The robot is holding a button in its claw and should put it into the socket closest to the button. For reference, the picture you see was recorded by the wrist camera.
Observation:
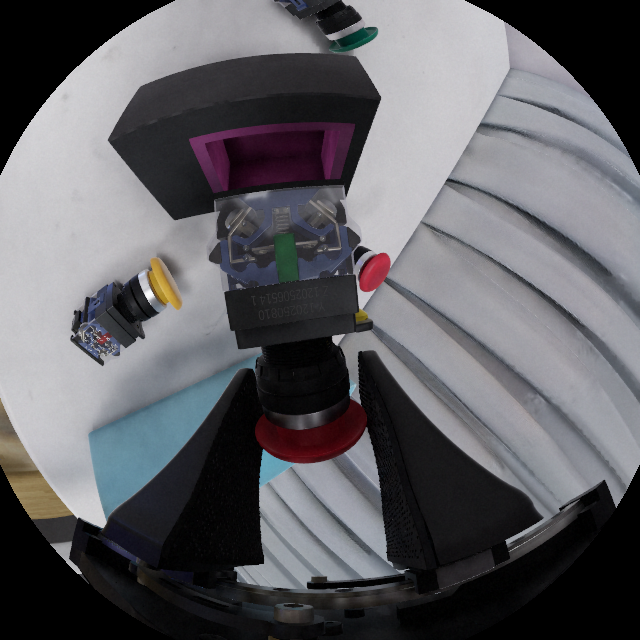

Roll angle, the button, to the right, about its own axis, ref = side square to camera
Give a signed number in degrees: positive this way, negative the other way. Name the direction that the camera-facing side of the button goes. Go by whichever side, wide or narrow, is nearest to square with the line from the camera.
1

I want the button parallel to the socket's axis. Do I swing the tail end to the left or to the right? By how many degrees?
left, 2 deg

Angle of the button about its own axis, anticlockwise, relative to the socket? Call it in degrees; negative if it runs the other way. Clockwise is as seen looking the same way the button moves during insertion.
-1

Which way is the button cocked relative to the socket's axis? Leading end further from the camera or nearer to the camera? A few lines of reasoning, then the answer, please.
If it were straight, the button would be seen about 55° from end-on
It's seen about 72° from end-on
Its tail end leans 72 - 55 = 17° further from the camera, so its leading end points nearer to the camera
Final answer: nearer

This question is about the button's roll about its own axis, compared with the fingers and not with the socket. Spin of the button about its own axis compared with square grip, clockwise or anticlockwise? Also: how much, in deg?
clockwise, 11 deg
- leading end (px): [278, 200]
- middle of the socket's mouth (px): [274, 166]
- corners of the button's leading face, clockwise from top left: [211, 193], [345, 178], [324, 209], [233, 220]
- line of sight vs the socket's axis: 47 deg
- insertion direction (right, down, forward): [-0.12, -0.99, 0.10]
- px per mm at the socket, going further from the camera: 2.0
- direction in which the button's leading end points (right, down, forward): [-0.12, -0.98, -0.19]
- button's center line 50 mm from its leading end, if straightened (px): [295, 377]
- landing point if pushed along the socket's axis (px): [276, 164]
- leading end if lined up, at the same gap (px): [276, 202]
